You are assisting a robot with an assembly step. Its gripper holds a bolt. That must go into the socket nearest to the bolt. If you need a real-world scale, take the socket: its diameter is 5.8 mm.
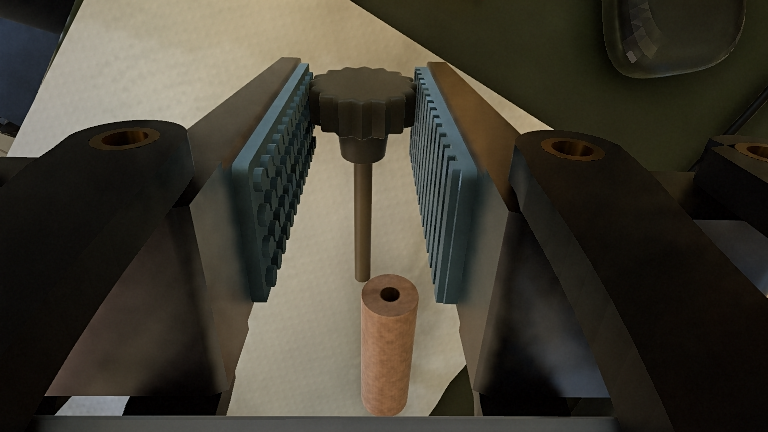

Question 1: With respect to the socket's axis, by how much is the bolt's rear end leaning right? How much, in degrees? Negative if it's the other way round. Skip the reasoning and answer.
0

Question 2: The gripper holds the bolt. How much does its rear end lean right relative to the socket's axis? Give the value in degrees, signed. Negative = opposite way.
0

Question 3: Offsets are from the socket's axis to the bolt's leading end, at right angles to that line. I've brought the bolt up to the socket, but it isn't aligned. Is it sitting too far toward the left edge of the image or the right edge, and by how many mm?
The left edge, 8 mm

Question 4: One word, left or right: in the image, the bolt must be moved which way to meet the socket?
right

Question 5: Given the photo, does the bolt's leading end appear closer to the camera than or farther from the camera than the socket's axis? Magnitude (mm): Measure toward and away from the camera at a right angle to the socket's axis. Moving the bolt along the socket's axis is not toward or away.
2 mm farther

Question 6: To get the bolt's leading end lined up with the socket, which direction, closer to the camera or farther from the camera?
Closer

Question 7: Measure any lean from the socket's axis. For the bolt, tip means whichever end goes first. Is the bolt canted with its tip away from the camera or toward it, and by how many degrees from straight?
Tip toward the camera, 2°

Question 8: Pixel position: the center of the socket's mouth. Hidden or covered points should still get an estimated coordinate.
(389, 294)

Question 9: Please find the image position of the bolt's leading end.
(362, 277)

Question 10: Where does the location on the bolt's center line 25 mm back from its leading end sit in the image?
(362, 210)

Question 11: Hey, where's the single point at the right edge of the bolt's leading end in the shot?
(370, 277)

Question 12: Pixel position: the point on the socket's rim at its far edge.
(389, 287)

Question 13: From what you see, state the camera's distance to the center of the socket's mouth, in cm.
13.8 cm

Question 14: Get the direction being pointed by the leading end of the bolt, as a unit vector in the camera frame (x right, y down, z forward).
[-0.03, 0.81, 0.59]

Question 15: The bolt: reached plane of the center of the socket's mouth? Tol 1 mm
No

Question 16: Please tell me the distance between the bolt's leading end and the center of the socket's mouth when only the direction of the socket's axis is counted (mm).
5

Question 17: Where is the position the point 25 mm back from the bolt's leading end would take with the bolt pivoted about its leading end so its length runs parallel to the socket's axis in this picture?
(362, 211)

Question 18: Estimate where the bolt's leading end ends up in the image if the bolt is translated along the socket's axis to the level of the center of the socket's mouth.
(362, 288)
